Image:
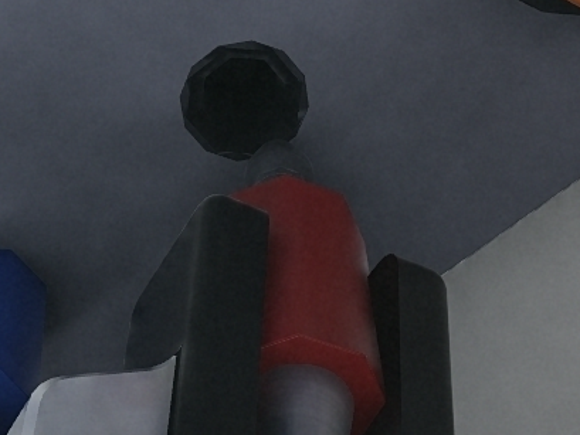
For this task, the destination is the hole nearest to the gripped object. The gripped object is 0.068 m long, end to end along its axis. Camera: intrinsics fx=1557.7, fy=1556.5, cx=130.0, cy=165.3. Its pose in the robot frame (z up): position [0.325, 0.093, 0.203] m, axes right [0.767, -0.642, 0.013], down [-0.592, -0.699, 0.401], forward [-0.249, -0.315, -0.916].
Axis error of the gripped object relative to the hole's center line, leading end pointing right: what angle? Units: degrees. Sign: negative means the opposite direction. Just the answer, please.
+5

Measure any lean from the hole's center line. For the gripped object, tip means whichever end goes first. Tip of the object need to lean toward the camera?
No

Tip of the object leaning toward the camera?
Yes

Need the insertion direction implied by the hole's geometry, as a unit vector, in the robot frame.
[0.00, 0.00, -1.00]

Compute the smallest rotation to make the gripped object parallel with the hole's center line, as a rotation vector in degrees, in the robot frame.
[-4, 7, 0]

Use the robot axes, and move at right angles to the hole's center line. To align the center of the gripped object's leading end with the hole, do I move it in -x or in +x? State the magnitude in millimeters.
1 mm +x

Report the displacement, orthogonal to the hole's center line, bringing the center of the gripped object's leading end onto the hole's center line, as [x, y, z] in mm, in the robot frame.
[0.7, 6.9, 0.0]

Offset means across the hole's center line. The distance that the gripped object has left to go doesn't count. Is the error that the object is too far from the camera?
Yes

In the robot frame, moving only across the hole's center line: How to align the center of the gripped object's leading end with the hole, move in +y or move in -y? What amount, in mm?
7 mm +y

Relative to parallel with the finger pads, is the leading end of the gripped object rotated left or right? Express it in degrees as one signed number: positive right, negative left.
0

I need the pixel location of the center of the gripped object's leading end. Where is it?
(277, 156)

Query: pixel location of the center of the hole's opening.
(244, 101)

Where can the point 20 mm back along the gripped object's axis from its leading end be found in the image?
(284, 251)

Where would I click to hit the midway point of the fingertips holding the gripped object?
(286, 285)

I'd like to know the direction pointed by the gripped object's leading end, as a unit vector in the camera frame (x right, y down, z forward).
[0.04, -0.52, 0.86]

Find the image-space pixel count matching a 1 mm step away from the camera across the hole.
7.8

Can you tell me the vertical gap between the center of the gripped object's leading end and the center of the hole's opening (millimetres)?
3

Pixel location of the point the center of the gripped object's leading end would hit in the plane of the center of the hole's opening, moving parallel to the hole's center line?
(275, 146)

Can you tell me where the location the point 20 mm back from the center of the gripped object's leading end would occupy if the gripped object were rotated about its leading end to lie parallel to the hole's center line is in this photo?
(296, 230)
